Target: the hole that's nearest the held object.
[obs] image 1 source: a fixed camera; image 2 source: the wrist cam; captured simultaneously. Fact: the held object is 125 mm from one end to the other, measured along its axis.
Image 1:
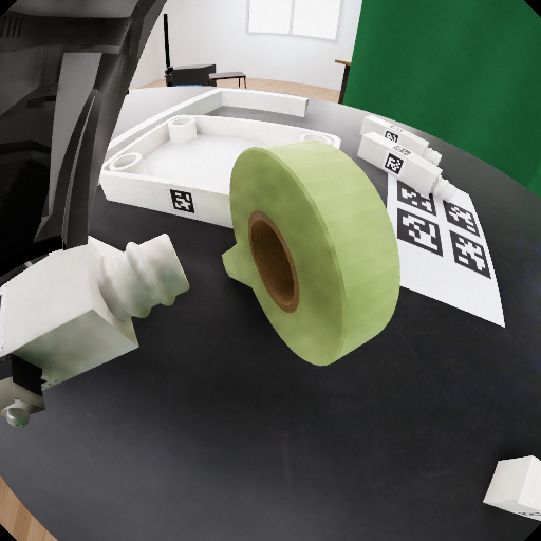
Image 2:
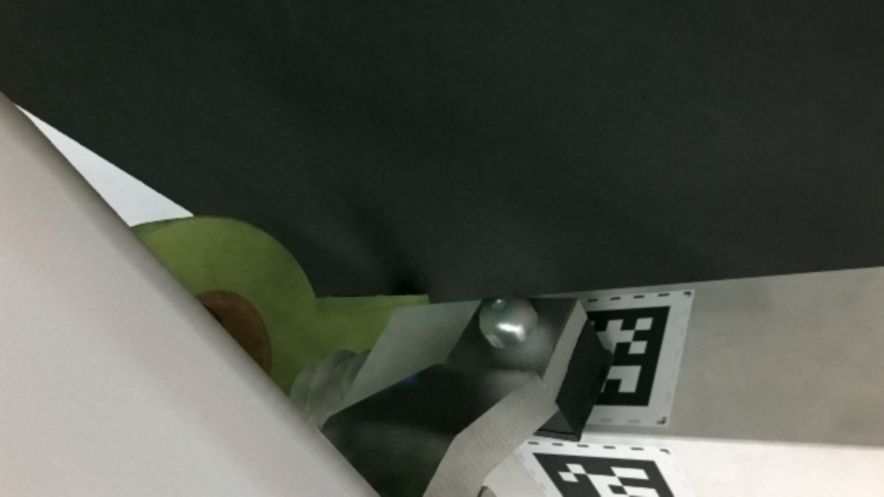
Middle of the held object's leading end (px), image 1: [178, 260]
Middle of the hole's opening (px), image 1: [270, 263]
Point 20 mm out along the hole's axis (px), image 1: [211, 285]
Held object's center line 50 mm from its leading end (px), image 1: [57, 320]
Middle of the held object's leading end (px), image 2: [319, 402]
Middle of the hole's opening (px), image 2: [217, 359]
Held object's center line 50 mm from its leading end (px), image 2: [498, 407]
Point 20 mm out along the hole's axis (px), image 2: [267, 364]
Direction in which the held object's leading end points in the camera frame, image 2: [-0.80, 0.12, 0.59]
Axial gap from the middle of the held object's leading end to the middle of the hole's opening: 2.68 cm
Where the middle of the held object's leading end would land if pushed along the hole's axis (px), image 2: [250, 392]
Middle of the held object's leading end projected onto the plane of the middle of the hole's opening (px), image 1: [251, 235]
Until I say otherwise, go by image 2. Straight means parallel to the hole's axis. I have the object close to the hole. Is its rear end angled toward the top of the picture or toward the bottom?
Top
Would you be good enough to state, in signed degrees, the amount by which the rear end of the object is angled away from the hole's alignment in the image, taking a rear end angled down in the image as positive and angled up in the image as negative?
-4°
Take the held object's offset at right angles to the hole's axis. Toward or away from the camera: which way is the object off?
Away from the camera
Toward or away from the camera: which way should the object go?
Toward the camera
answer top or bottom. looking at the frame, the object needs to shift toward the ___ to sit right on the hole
top
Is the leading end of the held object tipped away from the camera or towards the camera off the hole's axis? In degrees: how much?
0°
